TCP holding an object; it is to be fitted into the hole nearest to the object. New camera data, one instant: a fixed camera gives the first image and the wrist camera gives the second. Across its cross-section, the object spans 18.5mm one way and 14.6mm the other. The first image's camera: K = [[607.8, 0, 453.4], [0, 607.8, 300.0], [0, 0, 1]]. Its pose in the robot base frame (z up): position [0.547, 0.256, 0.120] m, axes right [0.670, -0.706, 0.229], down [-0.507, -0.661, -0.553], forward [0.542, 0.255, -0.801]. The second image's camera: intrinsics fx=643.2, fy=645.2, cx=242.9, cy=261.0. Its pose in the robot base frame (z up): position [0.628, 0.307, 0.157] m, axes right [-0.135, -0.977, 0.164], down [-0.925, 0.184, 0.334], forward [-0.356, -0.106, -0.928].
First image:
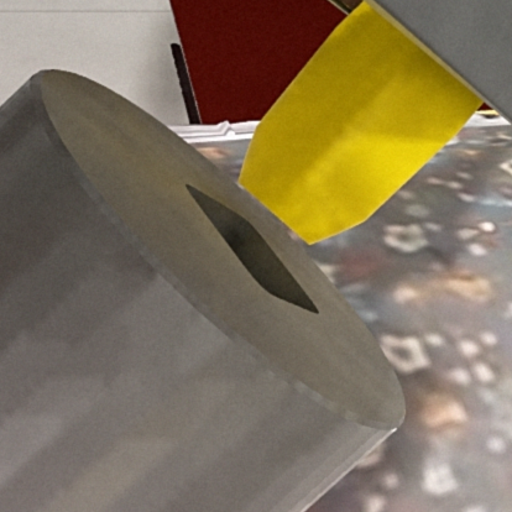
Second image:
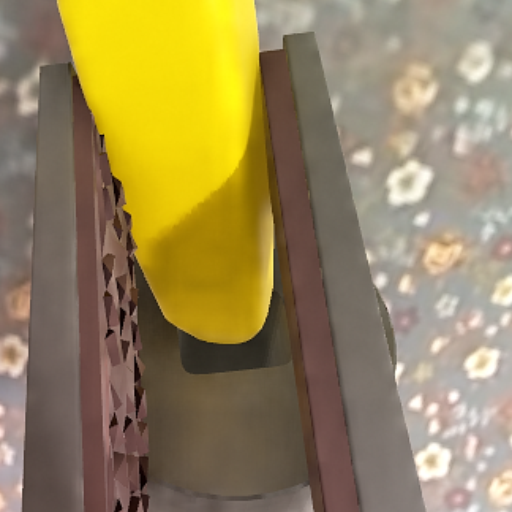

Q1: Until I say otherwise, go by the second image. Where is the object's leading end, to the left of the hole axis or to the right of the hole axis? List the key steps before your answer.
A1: Leading end at (223, 318), hole at (233, 329)
Gap along the axis ≈ 5.0 mm
Pushed straight in, it lands at (222, 332)
Its miss has a component of 11.0 px to the left
Scale that way ≈ 5.63 px/mm
Offset = 11.0 / 5.63 = 2.0 mm
Answer: left
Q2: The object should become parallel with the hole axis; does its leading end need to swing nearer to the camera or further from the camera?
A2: further
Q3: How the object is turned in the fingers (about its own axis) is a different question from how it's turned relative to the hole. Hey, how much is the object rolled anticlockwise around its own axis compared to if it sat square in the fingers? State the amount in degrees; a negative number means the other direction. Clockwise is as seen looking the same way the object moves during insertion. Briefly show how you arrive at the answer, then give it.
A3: Across its leading end, its midline runs from (184, 314) to (263, 322)
Square in the fingers, that would run from (183, 323) to (264, 313)
So it's rolled about 16° clockwise
Answer: -16
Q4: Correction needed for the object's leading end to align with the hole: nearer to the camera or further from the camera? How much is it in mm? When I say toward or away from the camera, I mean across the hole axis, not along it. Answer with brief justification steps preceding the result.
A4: The second image: leading end at (223, 318), hole at (233, 329)
The first image: leading end at (273, 213), hole at (255, 251)
Let g be the gap along the axis, d the offset away from the second image's camera, and s the offset to the right in the second image
s ≈ -2.0 mm
In the second image it looks 1.7 mm out along the axis: 0.5 g + 0.87 d + 0.01 s = 1.7
In the first image it looks 5.1 mm out along the axis: 0.98 g + 0.15 d - 0.16 s = 5.1
Solving: g = 5.0 mm, d = -0.9 mm
Answer: further, 0.9 mm
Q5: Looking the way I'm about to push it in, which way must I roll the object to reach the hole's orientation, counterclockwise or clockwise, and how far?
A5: Counterclockwise, 19°.
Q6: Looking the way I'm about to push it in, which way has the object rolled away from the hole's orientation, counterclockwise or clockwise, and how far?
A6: Clockwise, 19°.
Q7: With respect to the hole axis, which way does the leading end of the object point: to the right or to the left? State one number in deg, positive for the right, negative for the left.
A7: 9
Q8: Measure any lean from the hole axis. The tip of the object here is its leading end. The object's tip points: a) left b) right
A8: b
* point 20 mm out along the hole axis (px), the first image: (368, 147)
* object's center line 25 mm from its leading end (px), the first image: (401, 76)
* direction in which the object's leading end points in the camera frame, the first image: [-0.66, 0.75, -0.09]
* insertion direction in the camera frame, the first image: [-0.74, 0.67, 0.04]
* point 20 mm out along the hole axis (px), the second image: (241, 264)
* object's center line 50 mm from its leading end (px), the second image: (173, 65)
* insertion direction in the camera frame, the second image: [-0.07, 0.58, 0.81]
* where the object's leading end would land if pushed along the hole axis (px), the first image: (245, 239)
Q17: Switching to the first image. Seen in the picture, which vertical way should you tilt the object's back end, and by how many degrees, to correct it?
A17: Down, 4°
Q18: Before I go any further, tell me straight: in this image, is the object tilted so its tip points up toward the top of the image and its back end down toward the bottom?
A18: No
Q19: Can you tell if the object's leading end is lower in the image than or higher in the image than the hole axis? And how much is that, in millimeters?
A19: higher, 1.9 mm
